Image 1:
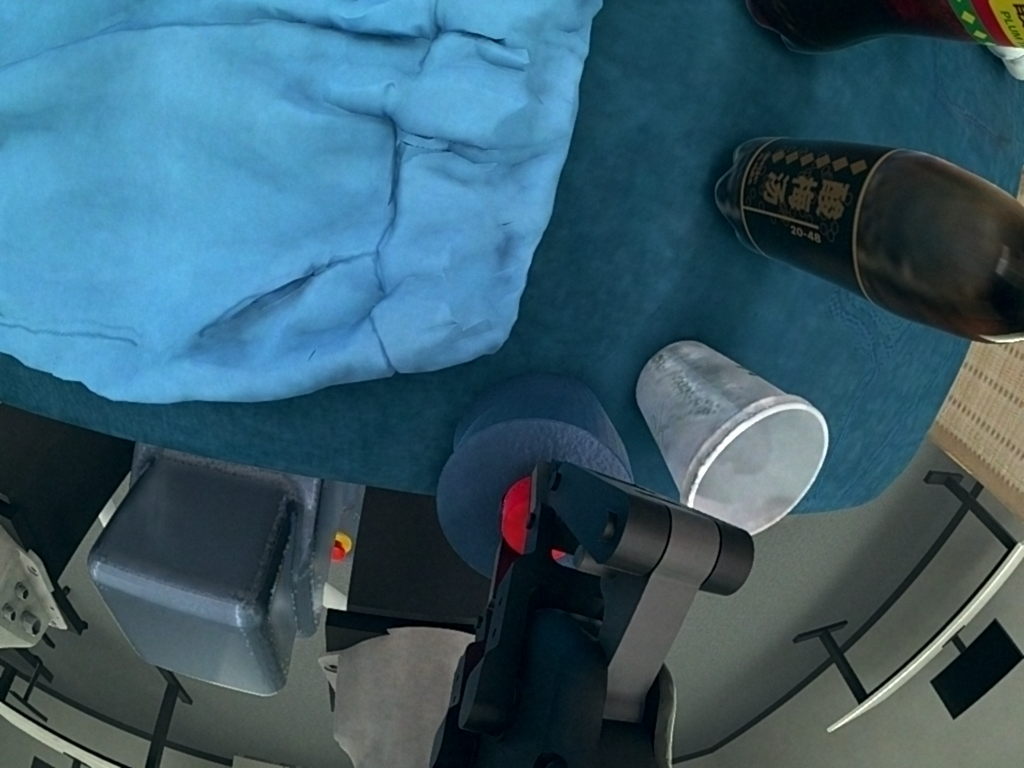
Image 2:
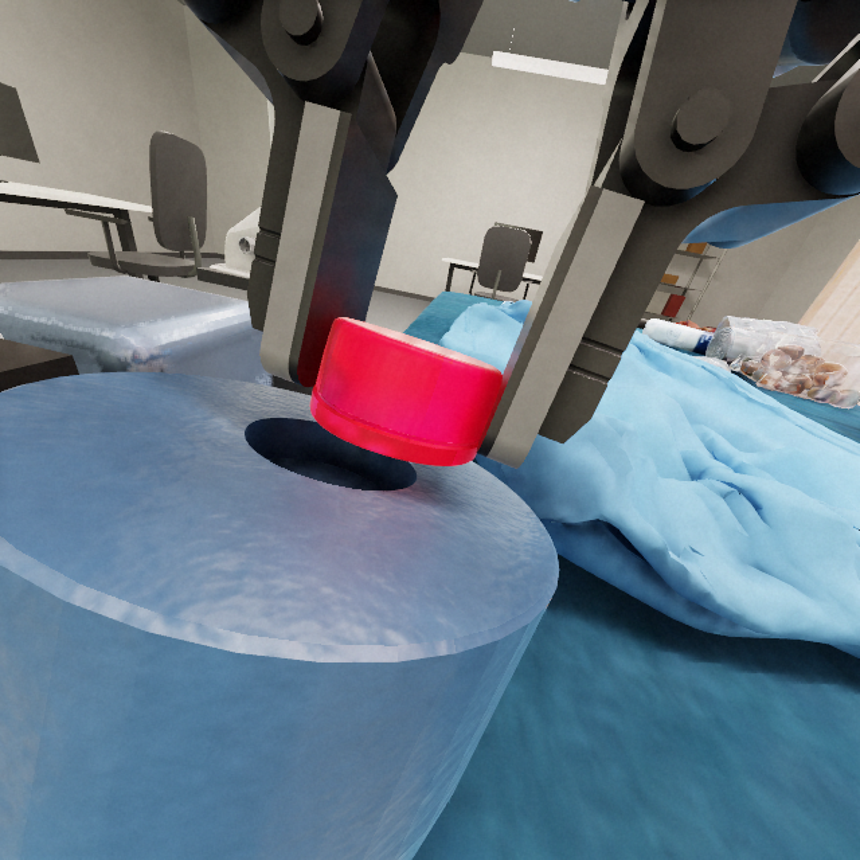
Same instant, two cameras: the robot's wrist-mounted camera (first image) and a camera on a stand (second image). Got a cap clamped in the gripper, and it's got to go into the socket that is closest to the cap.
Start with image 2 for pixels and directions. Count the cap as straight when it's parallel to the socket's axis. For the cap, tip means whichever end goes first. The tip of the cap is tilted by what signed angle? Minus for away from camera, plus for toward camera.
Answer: -5°
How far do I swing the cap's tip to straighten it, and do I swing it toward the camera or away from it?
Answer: 5°, toward the camera
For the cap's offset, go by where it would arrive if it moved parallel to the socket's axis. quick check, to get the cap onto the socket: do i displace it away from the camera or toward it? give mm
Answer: away from the camera, 2 mm
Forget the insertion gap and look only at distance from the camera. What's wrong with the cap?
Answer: Too close to the camera.
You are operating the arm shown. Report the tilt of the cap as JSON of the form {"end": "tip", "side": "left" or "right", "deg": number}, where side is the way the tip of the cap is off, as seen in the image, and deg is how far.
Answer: {"end": "tip", "side": "right", "deg": 2}
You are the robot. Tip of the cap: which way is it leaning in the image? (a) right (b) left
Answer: a
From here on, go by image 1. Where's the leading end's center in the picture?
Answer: (541, 508)
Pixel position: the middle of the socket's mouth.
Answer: (535, 514)
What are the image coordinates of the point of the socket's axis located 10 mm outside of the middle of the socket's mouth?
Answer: (533, 527)
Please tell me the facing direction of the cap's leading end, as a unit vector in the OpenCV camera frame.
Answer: [0.05, -0.30, 0.95]
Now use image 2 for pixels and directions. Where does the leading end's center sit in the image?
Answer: (395, 426)
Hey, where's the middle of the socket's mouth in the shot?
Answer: (337, 449)
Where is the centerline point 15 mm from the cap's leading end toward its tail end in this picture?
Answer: (420, 349)
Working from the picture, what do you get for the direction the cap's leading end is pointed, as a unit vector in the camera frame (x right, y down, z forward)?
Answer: [-0.32, 0.90, 0.28]
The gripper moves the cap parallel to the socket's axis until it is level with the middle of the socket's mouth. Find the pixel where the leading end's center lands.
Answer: (381, 467)
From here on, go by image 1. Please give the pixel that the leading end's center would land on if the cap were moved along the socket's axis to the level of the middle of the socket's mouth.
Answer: (543, 497)
